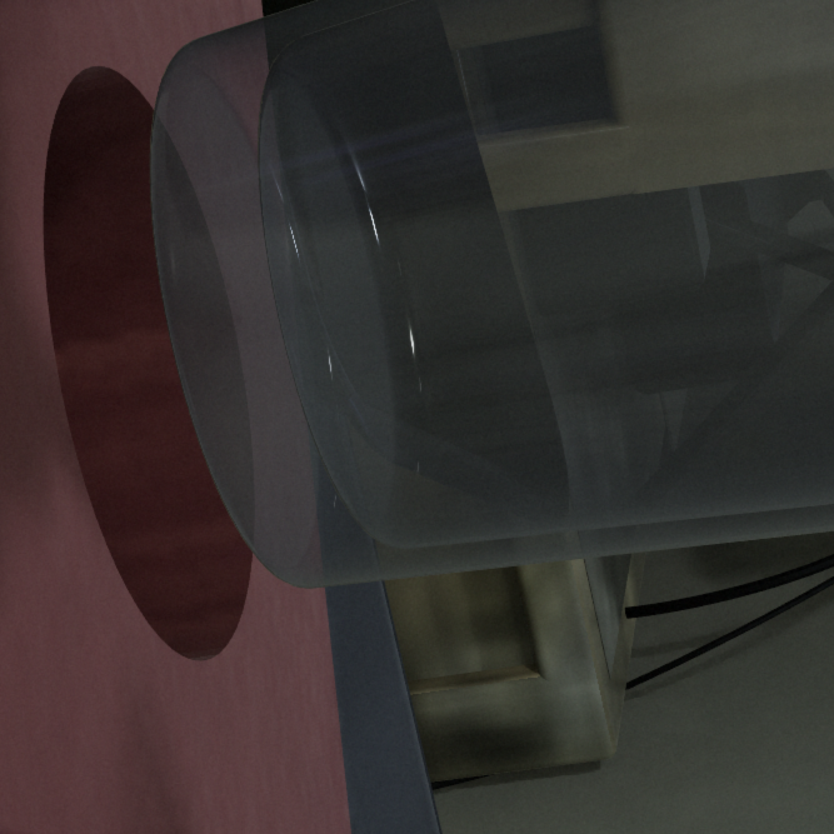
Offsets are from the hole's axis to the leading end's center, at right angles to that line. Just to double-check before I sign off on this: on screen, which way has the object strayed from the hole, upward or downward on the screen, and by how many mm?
Upward, 3.3 mm
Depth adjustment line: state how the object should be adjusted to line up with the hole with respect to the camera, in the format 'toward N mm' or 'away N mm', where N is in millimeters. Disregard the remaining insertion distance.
toward 6.6 mm
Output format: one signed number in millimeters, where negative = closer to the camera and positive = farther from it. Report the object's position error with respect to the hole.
6.6
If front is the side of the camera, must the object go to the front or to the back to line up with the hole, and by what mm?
To the front, 6.6 mm.
